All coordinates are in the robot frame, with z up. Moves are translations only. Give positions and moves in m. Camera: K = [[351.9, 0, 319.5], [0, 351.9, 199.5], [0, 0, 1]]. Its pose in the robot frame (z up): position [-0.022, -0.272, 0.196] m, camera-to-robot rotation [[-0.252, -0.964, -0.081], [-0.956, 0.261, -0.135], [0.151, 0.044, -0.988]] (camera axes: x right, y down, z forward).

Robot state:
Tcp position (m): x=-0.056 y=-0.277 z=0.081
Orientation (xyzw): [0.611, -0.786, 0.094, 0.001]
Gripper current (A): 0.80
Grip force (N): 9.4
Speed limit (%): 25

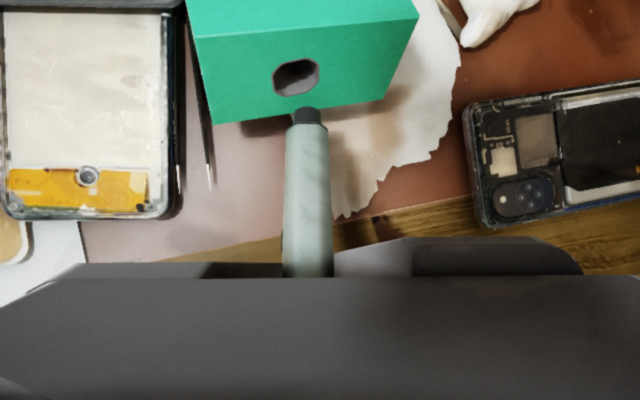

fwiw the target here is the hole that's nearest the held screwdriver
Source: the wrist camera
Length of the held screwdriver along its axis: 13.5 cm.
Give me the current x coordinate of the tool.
-0.056 m
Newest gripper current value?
0.80 A
